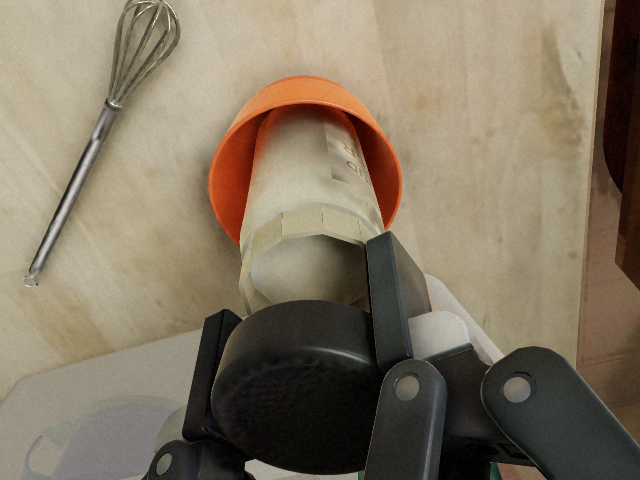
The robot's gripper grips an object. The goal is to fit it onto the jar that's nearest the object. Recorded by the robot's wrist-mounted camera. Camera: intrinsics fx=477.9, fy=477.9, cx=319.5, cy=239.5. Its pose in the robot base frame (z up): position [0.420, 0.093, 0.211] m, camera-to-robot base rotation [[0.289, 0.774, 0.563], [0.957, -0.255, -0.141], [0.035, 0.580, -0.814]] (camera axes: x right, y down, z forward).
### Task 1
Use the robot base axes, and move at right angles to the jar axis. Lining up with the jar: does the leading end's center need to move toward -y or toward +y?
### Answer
+y
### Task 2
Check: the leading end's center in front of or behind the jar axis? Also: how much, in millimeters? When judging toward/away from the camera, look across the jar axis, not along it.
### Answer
Behind, 6 mm
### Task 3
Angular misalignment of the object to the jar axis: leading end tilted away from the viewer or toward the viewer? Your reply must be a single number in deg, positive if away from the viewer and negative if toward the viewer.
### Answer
-1
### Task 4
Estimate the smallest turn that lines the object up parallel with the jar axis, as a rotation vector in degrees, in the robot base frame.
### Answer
[-6, 1, 0]
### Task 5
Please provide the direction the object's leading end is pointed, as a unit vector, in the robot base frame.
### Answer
[0.02, 0.11, -0.99]
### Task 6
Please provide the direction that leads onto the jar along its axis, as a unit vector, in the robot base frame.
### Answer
[0.00, 0.00, -1.00]
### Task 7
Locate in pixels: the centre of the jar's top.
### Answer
[314, 291]
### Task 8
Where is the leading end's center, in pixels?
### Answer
[318, 368]
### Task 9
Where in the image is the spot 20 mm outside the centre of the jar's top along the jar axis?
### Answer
[316, 344]
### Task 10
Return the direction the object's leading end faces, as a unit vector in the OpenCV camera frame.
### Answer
[0.07, -0.59, 0.80]
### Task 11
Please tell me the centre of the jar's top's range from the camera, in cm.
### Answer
13.8 cm
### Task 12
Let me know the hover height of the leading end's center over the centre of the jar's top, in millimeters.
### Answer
22 mm
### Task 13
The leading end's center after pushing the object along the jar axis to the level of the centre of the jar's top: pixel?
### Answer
[315, 307]
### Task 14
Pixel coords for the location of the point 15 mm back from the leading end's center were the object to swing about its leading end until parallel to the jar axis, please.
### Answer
[320, 420]
